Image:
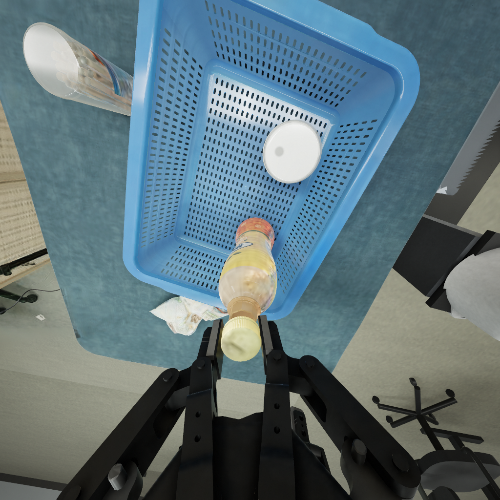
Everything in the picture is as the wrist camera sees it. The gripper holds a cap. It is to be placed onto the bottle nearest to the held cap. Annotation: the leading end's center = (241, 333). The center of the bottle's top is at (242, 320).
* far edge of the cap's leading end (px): (239, 349)
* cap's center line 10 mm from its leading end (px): (241, 341)

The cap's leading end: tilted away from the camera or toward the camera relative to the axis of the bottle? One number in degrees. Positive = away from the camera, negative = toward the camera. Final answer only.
14.4

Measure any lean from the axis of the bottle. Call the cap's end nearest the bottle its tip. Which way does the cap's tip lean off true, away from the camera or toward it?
Away
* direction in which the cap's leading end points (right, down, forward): [-0.04, -0.20, 0.98]
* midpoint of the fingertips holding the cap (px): (241, 331)

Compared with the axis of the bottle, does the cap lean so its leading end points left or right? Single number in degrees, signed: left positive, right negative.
4.1

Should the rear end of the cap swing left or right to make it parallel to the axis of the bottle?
left
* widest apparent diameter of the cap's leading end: 38 px
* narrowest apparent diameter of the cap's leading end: 34 px

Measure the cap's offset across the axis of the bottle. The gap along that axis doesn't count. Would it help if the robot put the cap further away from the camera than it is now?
Yes

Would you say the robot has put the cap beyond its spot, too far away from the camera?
No
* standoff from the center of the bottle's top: 15.5 mm
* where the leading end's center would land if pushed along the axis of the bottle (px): (243, 318)
